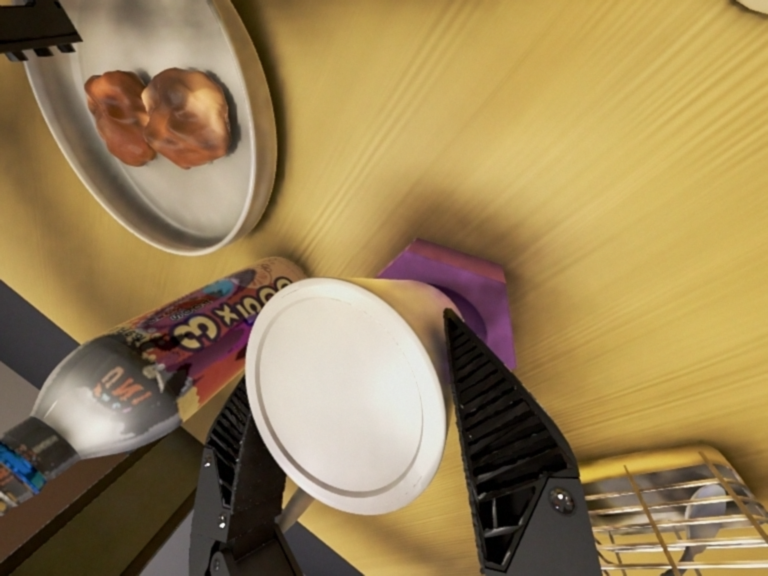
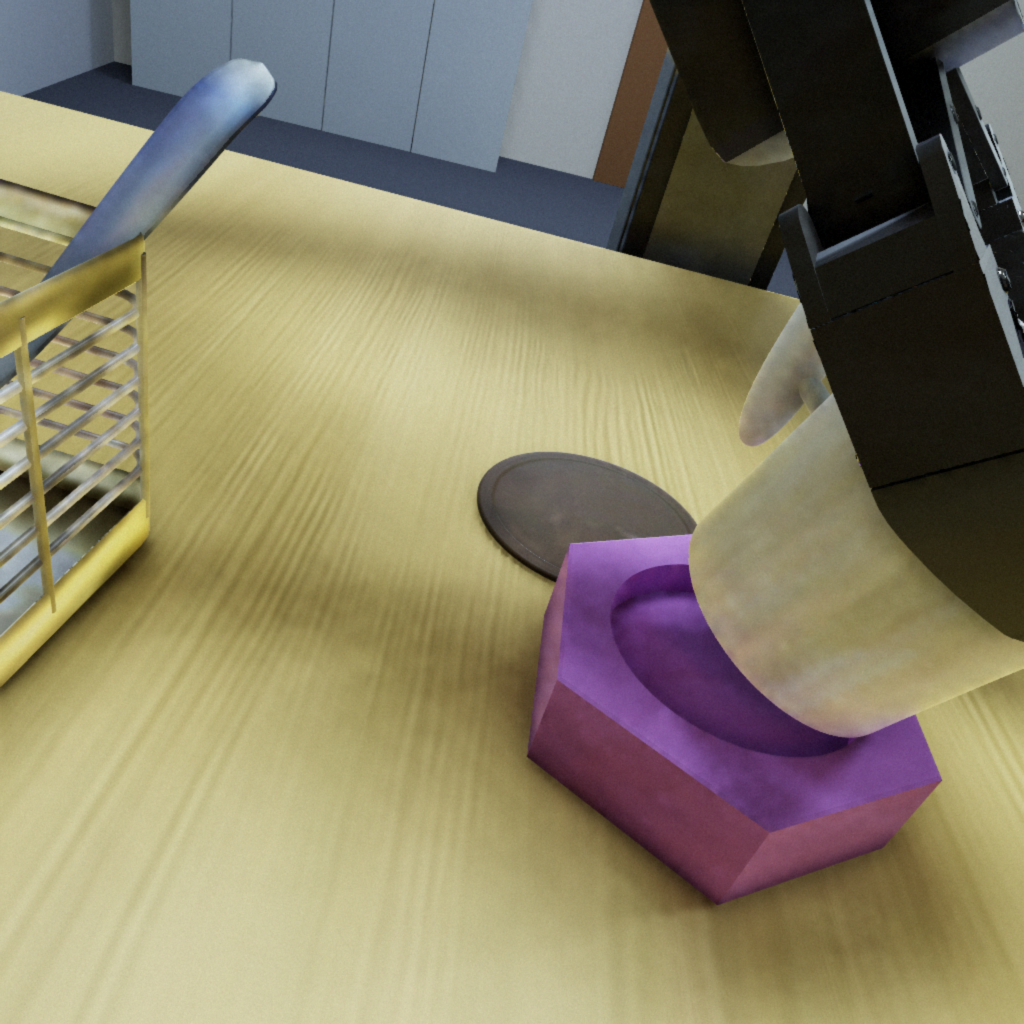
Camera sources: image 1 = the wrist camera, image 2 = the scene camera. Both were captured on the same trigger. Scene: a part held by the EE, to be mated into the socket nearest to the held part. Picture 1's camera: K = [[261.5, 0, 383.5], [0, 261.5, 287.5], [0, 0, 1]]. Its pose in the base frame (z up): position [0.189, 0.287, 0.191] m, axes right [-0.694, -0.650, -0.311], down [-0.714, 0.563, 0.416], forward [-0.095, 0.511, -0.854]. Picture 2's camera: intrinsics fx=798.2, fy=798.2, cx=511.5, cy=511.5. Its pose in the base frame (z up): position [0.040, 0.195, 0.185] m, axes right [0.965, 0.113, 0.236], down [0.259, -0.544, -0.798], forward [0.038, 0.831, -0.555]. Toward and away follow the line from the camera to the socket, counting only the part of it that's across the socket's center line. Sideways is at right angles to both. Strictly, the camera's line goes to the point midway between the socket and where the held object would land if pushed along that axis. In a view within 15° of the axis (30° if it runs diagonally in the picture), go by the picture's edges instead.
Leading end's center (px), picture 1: (409, 336)
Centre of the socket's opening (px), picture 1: (428, 333)
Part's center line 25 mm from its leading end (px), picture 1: (396, 346)
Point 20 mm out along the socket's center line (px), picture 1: (423, 350)
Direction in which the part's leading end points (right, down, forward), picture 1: [0.41, -0.08, 0.91]
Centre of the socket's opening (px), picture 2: (738, 648)
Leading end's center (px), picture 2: (788, 617)
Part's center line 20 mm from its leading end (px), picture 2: (840, 582)
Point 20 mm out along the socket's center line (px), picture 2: (765, 600)
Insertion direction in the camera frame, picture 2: [-0.24, 0.80, 0.55]
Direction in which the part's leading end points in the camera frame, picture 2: [-0.51, 0.58, 0.64]
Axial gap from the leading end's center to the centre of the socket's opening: 0.0133 m
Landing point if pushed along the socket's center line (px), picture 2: (770, 649)
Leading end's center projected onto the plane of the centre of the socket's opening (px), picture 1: (414, 325)
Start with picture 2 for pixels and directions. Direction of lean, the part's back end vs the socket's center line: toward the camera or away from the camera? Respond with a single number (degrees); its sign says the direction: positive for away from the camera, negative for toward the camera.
0
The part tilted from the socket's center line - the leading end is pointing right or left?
Left
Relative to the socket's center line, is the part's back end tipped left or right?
Right
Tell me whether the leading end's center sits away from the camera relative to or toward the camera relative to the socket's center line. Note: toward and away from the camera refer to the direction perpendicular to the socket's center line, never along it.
Away
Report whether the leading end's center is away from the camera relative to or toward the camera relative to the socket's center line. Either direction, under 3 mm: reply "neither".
Away
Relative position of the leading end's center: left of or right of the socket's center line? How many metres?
0.0081 m right
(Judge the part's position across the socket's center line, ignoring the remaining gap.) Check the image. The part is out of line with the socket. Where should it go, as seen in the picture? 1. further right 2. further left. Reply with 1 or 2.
2
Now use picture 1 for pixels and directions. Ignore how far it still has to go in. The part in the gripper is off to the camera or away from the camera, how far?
To the camera, 2.4 mm.
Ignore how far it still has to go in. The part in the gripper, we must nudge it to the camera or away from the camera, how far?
Away from the camera, 2.4 mm.
